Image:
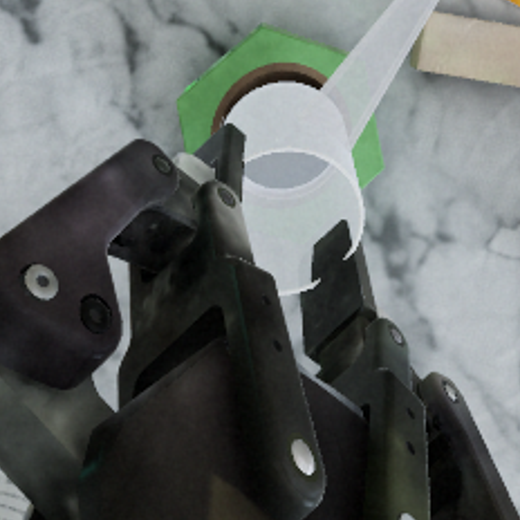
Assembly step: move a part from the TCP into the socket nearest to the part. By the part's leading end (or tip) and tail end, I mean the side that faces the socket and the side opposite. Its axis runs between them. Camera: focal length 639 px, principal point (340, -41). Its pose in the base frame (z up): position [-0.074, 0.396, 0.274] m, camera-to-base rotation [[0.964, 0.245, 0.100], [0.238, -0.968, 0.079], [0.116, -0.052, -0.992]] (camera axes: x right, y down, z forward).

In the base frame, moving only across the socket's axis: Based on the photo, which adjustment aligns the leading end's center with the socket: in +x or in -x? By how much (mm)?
0.4 mm -x
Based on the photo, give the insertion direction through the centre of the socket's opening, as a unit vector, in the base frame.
[0.00, 0.00, -1.00]
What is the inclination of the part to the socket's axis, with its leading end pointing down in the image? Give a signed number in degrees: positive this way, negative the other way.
-16
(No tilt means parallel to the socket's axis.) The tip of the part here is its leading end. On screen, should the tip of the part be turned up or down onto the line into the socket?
down
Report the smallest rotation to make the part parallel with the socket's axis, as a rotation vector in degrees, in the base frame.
[-16, -3, 0]
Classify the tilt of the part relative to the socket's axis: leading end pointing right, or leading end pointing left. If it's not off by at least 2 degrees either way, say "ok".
ok
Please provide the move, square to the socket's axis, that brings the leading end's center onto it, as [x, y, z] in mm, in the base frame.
[-0.4, -0.5, 0.0]
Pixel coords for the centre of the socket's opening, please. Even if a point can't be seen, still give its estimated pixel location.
(282, 135)
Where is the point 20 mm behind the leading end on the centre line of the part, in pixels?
(284, 169)
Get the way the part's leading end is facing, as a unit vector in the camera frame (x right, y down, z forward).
[-0.09, -0.23, 0.97]
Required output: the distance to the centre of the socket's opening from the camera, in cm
24.5 cm
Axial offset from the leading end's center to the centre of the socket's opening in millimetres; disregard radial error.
Unclear when looking along the axis: about 0 to 16 mm. A side view would settle it.
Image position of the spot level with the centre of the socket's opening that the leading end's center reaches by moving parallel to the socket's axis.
(283, 134)
